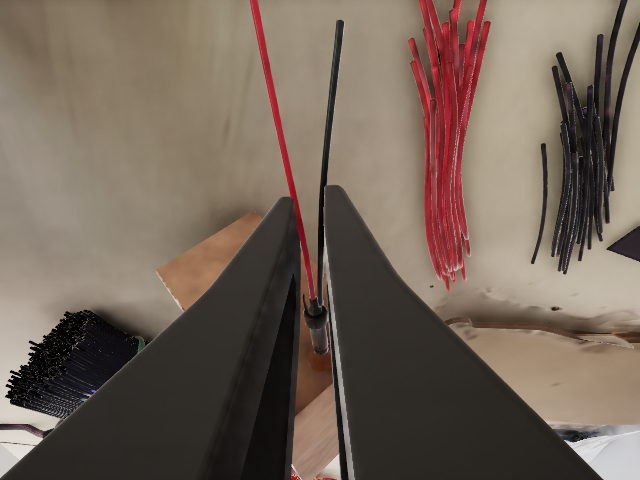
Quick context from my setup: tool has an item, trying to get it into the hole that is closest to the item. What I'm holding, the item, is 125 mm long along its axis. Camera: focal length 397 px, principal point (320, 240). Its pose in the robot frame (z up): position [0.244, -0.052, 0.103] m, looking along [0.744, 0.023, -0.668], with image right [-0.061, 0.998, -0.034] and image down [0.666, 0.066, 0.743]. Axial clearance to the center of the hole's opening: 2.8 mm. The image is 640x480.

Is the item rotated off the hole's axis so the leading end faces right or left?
left

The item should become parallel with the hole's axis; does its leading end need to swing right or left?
right

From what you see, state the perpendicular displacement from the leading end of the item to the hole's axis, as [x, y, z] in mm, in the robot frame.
[0.0, 0.1, 0.9]

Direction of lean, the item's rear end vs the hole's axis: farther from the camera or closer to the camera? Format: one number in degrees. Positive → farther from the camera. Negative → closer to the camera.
11

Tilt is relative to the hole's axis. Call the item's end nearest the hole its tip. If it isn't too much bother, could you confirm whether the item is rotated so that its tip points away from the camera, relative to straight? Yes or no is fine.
No

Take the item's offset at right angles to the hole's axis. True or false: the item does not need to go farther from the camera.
True

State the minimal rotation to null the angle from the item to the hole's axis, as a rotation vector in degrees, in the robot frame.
[-2, 11, 0]

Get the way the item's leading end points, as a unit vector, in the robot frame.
[0.97, 0.16, 0.19]

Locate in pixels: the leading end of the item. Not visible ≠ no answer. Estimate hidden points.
(321, 351)

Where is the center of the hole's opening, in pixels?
(322, 359)

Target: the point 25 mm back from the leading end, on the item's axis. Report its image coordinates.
(310, 277)

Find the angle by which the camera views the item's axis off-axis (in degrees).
38

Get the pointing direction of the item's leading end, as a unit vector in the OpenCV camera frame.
[0.09, 0.80, 0.59]

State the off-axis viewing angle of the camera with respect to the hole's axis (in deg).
26

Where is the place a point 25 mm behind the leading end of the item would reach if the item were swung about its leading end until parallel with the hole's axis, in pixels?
(309, 294)

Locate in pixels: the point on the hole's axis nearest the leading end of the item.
(321, 354)

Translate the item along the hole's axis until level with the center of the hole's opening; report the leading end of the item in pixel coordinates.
(322, 356)
